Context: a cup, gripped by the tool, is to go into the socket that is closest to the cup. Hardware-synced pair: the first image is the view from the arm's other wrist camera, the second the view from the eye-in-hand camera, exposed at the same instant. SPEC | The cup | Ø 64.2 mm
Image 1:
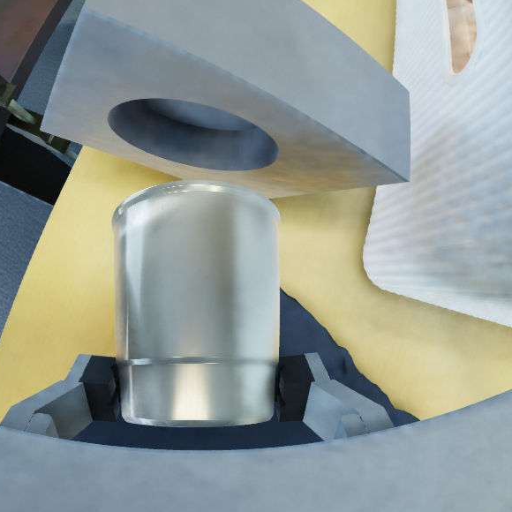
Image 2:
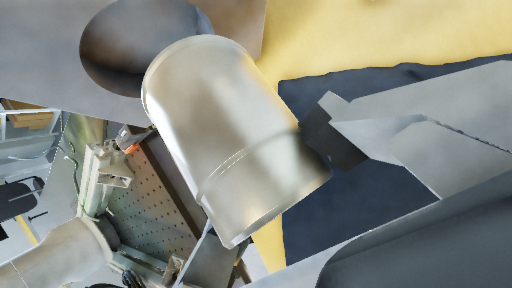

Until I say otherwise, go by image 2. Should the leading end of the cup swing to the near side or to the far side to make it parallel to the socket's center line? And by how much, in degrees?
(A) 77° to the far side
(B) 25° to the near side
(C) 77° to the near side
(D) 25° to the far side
B

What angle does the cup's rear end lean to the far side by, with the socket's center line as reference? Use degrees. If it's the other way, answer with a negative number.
-25

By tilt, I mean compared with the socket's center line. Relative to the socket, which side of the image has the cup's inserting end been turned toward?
Right
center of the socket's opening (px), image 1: (191,141)
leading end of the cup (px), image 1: (196,227)
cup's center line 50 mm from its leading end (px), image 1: (197,360)
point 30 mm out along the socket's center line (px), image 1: (174,215)
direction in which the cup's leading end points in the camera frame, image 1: [0.00, -0.84, 0.55]
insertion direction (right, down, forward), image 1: [0.21, -0.96, 0.20]
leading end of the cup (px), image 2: (209,97)
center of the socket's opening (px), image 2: (163,60)
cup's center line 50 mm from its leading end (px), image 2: (254,166)
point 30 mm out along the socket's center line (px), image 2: (192,103)
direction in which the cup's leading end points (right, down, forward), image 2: [-0.53, -0.74, 0.42]
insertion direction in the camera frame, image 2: [-0.56, -0.83, 0.00]
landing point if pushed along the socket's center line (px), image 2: (178,51)
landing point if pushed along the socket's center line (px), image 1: (212,149)

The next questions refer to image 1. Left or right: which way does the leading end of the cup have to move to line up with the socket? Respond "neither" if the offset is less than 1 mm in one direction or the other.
left

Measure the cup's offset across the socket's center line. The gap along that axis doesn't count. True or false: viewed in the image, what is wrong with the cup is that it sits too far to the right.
True
